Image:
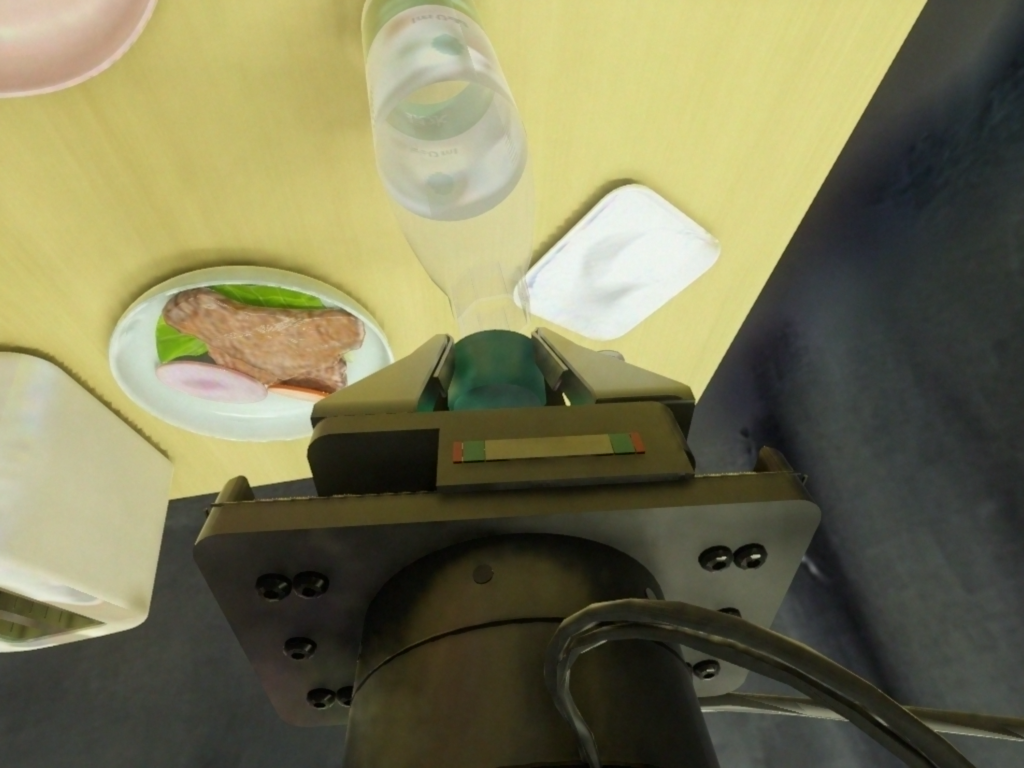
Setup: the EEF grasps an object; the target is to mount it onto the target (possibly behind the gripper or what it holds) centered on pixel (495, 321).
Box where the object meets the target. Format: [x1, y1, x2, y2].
[390, 240, 590, 440]
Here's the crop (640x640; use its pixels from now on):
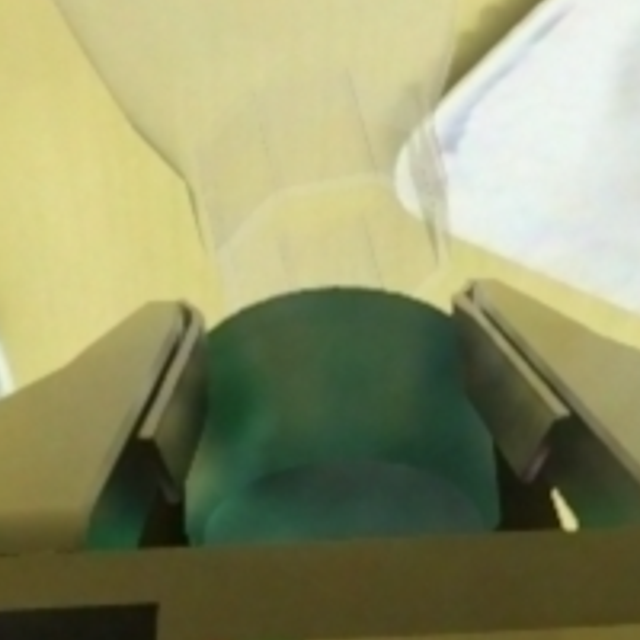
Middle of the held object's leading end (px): [337, 389]
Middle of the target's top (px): [338, 261]
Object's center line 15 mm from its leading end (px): [342, 510]
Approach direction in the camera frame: [-0.21, -0.80, 0.56]
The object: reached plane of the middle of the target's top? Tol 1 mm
No
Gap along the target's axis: 7.8 mm
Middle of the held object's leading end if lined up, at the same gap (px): [353, 319]
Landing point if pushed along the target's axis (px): [323, 331]
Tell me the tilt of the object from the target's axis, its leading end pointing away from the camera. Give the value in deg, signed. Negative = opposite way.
2
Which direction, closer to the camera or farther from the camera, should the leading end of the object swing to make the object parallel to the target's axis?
Closer
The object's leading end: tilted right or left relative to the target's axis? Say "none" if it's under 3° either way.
Right
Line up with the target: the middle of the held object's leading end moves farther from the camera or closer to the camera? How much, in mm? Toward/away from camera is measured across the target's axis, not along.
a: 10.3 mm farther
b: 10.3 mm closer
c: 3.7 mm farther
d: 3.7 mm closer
b
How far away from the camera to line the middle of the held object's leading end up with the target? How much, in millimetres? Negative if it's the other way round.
-10.3
